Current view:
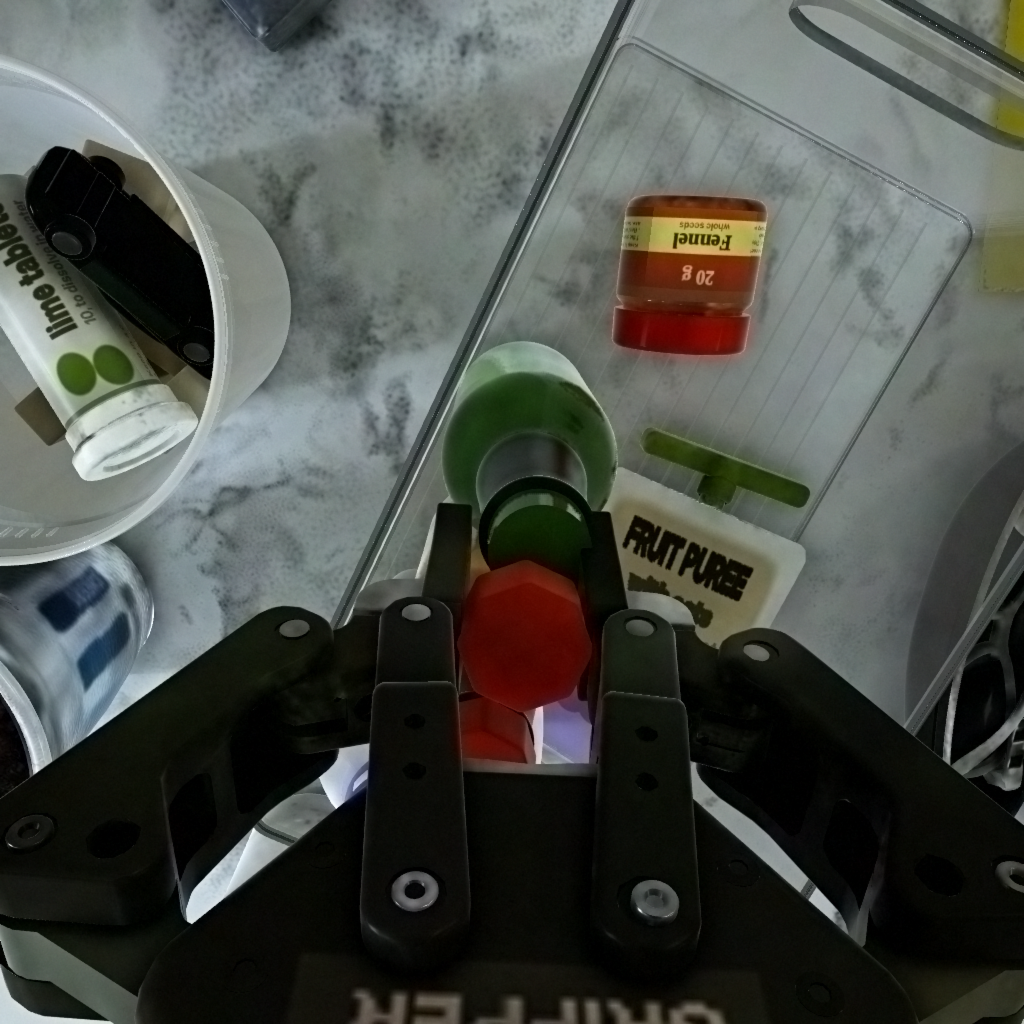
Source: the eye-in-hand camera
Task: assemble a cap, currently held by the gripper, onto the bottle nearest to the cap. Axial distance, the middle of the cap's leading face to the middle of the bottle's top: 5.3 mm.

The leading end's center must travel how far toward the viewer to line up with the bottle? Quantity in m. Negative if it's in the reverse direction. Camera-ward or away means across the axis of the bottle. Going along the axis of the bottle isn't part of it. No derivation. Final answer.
0.0114
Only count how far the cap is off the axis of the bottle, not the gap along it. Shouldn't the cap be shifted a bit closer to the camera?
Yes
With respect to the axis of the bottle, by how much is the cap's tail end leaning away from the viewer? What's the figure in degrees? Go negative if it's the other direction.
-4
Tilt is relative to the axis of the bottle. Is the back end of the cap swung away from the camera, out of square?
No
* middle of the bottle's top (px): (540,555)
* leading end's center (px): (522,623)
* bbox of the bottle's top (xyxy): [487, 504, 593, 605]
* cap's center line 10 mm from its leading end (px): (524,640)
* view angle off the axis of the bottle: 18 degrees
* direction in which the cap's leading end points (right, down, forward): [-0.02, -0.18, 0.98]
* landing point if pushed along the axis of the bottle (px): (522,613)
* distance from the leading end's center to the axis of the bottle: 0.0122 m
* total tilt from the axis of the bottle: 5 degrees
